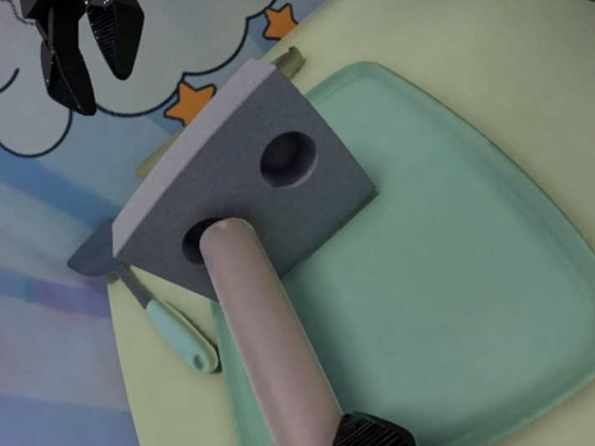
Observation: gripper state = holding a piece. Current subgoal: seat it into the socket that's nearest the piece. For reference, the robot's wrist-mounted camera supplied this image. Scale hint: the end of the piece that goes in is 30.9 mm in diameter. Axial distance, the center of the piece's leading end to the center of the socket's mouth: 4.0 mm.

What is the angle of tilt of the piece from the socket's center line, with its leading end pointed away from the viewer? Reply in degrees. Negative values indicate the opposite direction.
-11

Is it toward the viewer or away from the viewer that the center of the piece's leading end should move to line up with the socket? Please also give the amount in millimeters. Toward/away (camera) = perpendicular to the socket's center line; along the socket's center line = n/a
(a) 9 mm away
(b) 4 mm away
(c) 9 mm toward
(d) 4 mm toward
b

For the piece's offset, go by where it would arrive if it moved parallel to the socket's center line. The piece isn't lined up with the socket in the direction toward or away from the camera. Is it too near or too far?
Too near
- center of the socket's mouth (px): (211, 243)
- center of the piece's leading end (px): (225, 236)
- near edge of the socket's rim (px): (200, 220)
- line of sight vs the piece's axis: 51°
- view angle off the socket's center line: 39°
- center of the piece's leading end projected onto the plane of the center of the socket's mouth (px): (223, 232)
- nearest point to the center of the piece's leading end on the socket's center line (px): (213, 247)
